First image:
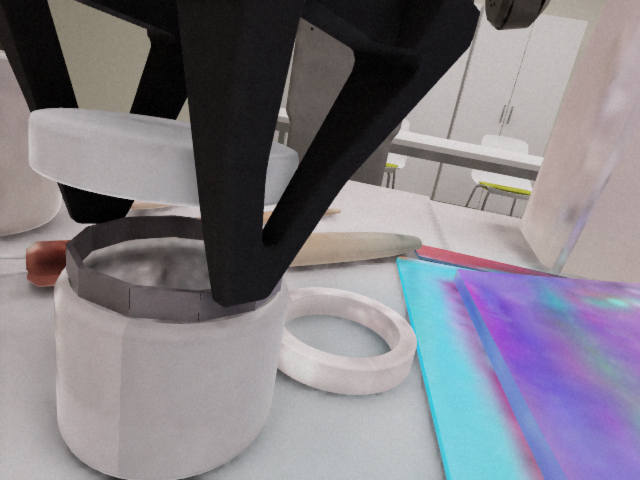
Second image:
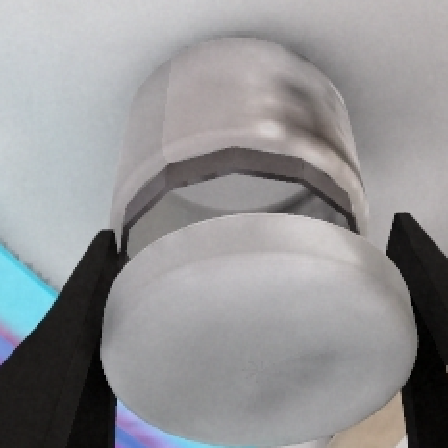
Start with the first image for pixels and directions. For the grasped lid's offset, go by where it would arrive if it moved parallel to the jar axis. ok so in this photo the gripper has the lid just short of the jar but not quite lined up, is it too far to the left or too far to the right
too far to the left

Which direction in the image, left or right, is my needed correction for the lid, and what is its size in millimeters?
Right, 3.7 mm
